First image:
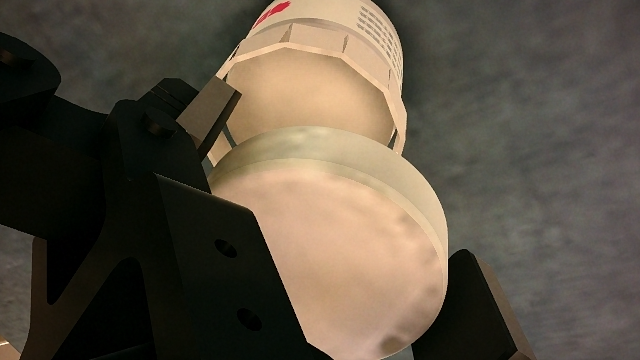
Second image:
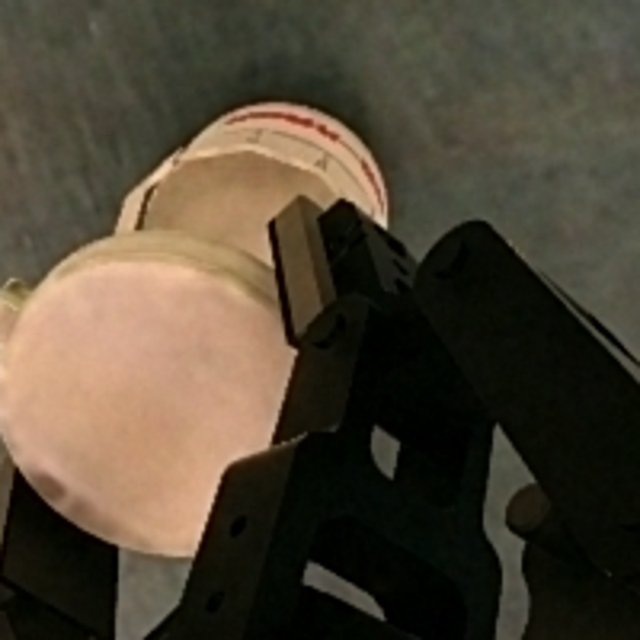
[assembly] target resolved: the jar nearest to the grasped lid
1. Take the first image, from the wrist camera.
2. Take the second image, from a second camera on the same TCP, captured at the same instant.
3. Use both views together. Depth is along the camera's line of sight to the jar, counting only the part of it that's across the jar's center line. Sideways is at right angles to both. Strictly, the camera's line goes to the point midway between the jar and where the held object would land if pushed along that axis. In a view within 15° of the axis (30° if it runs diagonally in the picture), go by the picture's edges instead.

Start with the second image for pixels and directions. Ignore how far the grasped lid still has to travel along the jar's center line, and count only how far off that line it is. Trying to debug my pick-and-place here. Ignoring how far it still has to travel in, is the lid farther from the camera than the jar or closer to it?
Farther
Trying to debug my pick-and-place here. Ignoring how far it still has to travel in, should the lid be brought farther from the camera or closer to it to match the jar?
Closer
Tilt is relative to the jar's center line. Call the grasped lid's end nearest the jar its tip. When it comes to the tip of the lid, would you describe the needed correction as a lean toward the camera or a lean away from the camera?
Toward
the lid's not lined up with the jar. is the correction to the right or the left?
to the right
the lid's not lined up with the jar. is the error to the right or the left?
to the left
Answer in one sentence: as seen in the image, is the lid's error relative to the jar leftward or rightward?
Its error is leftward.
